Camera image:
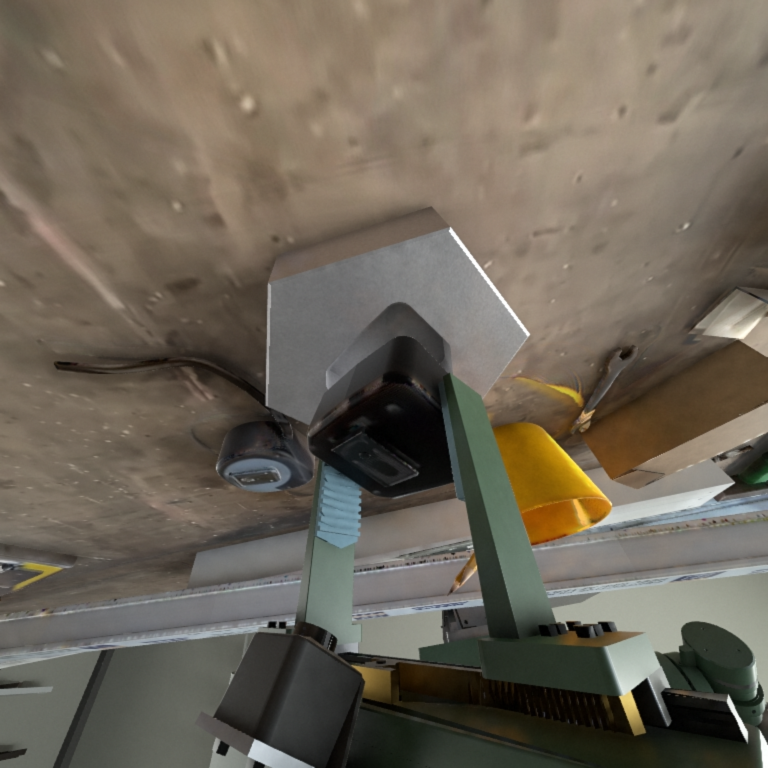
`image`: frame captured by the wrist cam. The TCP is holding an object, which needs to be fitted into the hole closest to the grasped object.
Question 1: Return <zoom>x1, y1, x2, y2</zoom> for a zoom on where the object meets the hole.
<zoom>210, 220, 540, 550</zoom>
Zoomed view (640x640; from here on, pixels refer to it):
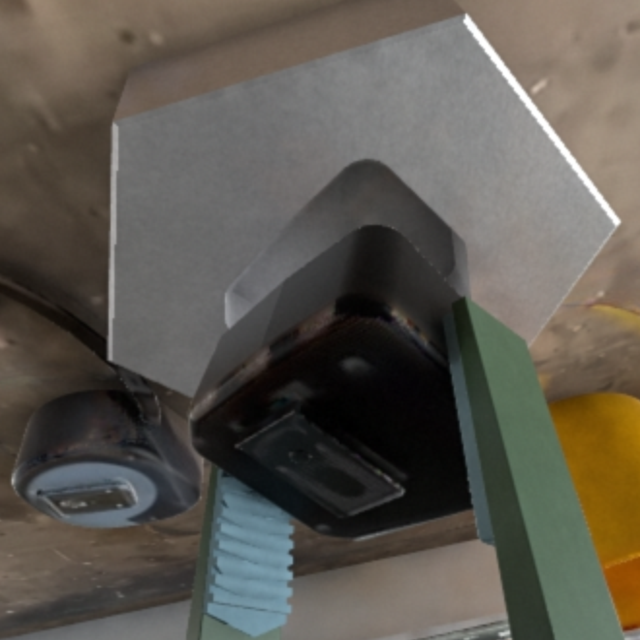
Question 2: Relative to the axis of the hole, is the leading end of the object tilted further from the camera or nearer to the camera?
further
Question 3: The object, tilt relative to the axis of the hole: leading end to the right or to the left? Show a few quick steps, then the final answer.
Leading end at (363, 367)
30 mm back along its center line: (347, 460)
If it were straight, that would be at (383, 463)
The difference has a component of 34.7 px to the left
At about 4.26 px/mm, that's 34.7 / 4.26 = 8.1 mm
Its tail end leans asin(8.1 / 30) = 16° that way, so its leading end points to the right
Final answer: right
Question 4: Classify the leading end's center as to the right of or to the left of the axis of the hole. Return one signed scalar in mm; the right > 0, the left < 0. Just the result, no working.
-2.0
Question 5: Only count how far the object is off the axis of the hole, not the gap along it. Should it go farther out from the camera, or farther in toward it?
Farther out from the camera, 5.6 mm.
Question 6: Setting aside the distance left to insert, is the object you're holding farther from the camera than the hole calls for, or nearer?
Nearer
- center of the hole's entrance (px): (354, 295)
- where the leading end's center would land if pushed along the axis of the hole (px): (345, 283)
